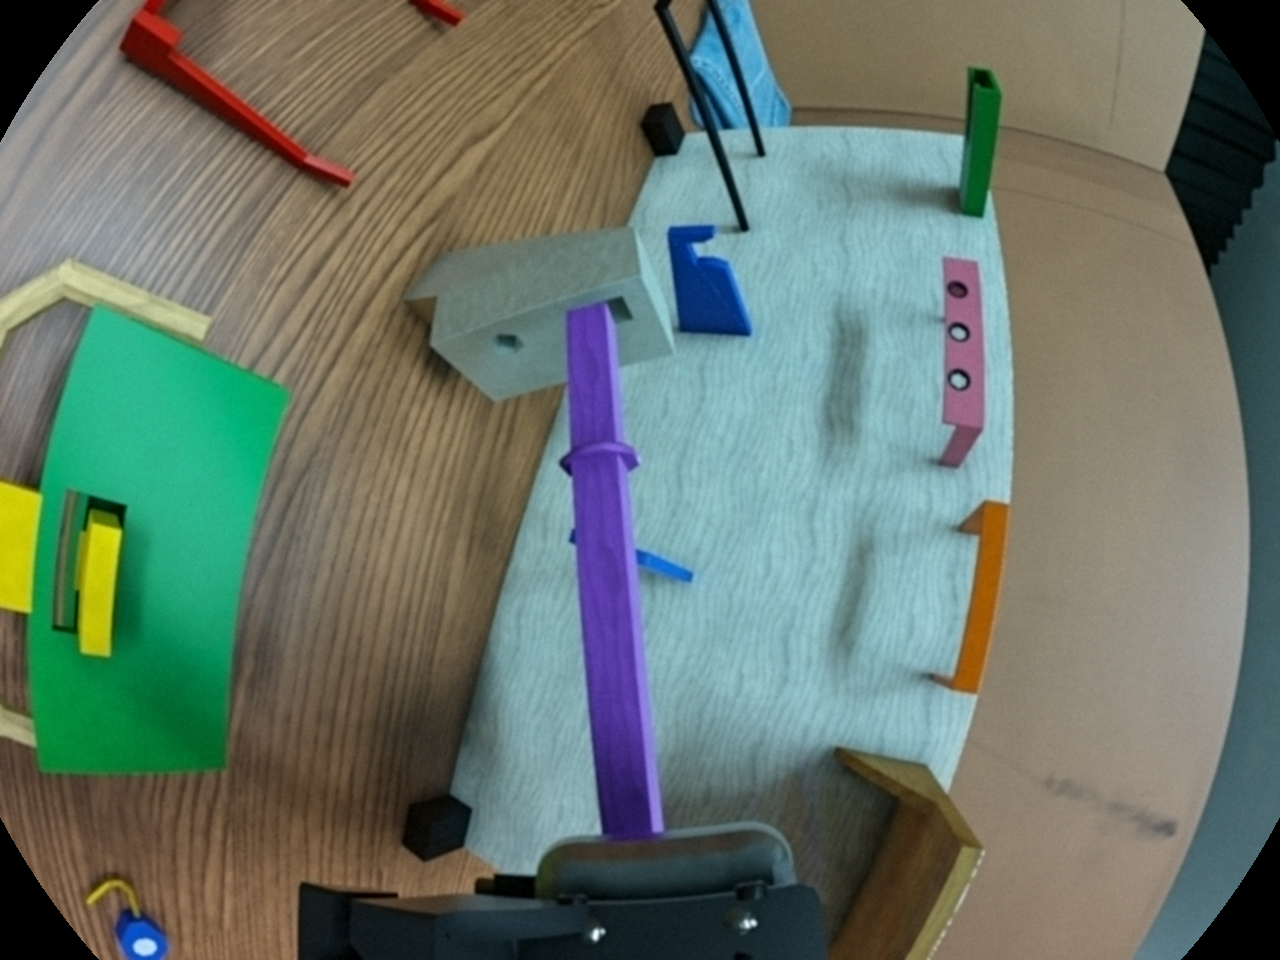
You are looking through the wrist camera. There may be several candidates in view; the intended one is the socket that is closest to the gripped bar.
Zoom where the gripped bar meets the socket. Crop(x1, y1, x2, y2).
crop(490, 210, 710, 430)
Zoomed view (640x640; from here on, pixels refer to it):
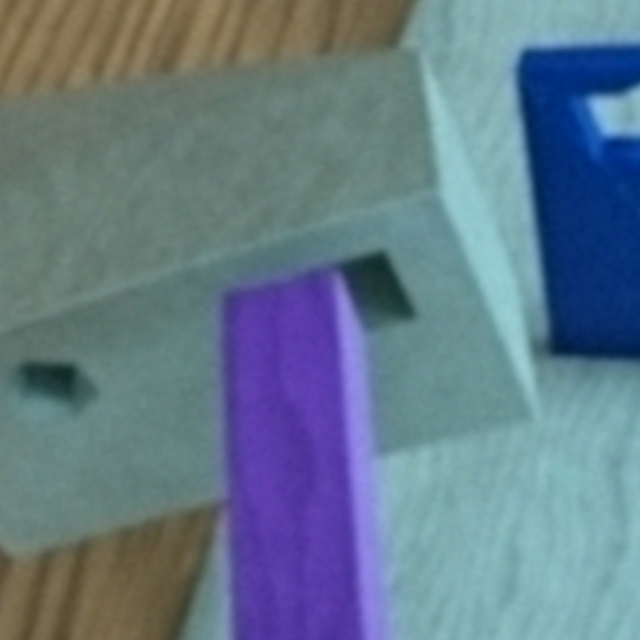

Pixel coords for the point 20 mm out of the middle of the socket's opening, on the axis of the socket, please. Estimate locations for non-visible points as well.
x=358, y=422

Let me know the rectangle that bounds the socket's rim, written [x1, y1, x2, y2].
[271, 248, 420, 347]

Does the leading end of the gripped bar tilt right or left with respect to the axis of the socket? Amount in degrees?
0°

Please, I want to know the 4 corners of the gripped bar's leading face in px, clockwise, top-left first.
x=220, y=291, x=335, y=265, x=363, y=335, x=254, y=358

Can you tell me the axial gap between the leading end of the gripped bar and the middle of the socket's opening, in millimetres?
10.5 mm

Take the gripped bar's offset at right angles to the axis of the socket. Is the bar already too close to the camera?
Yes

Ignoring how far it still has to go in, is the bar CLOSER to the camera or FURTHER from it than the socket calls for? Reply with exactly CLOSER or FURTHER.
CLOSER

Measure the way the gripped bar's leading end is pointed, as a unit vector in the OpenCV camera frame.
[-0.09, -0.94, 0.34]

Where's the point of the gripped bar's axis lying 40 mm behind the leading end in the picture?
x=311, y=606

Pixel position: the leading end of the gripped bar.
x=293, y=313

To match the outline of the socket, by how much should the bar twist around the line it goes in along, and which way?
Anticlockwise, 6°.

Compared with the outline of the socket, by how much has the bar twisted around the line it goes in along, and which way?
Clockwise, 6°.

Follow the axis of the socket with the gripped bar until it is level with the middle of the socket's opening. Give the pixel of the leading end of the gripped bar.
x=289, y=250

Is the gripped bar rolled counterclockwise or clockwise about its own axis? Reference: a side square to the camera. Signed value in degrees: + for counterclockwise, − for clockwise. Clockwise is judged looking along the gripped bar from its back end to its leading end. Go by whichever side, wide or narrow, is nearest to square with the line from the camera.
13

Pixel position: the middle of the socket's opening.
x=347, y=299

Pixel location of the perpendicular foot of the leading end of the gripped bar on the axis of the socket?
x=353, y=362
